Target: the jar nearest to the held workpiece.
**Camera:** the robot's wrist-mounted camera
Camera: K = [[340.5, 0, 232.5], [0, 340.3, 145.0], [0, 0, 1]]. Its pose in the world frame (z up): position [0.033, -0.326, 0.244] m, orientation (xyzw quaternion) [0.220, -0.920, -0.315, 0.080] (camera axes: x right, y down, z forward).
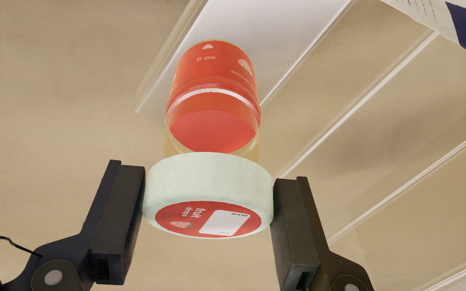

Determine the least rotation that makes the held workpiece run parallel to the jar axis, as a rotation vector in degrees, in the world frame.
[19, 8, 0]

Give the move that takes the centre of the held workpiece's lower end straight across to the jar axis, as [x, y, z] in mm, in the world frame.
[1.0, -2.2, 0.0]

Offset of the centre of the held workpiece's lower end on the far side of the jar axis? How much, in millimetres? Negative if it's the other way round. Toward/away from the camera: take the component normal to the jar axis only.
2.4

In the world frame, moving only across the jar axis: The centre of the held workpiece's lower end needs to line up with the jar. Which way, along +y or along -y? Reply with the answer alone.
-y

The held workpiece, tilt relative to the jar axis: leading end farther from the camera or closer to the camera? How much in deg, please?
20° closer

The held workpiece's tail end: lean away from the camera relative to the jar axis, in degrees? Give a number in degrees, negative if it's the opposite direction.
20
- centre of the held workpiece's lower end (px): (210, 182)
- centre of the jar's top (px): (212, 151)
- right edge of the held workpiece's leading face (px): (271, 186)
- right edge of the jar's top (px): (260, 154)
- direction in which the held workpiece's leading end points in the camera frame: [0.02, -0.85, 0.53]
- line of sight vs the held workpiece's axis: 65°
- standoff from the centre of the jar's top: 19.4 mm
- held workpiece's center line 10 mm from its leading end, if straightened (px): (209, 199)
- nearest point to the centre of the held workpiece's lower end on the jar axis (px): (210, 179)
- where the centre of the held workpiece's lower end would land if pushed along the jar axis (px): (212, 155)
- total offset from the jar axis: 2.4 mm
